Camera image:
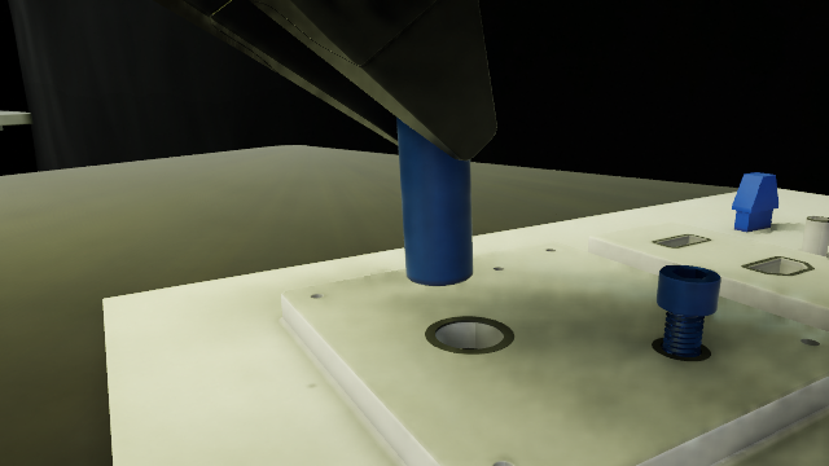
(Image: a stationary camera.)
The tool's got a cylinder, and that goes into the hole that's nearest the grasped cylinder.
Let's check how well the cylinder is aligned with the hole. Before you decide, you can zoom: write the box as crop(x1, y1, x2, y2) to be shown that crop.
crop(300, 140, 610, 450)
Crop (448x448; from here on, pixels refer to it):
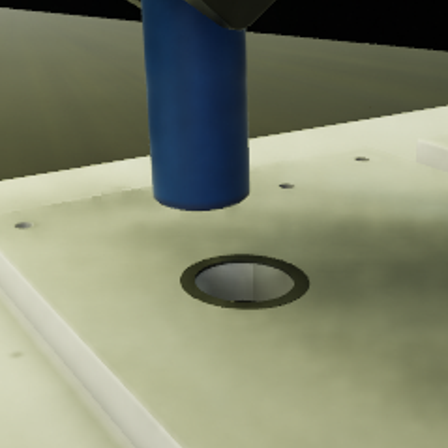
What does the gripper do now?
Tilt the cylinder's top 2 deg right, pivoting on its bottom. Move the cylinder 7 mm right and 2 mm farther from the camera. Then slide it straight in.
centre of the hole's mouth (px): (244, 279)
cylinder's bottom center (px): (201, 194)
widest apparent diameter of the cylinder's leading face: 97 px
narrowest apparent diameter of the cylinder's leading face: 33 px
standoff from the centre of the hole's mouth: 16 mm
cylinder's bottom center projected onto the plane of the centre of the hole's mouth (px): (201, 284)
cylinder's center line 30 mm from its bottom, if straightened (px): (200, 14)
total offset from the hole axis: 8 mm
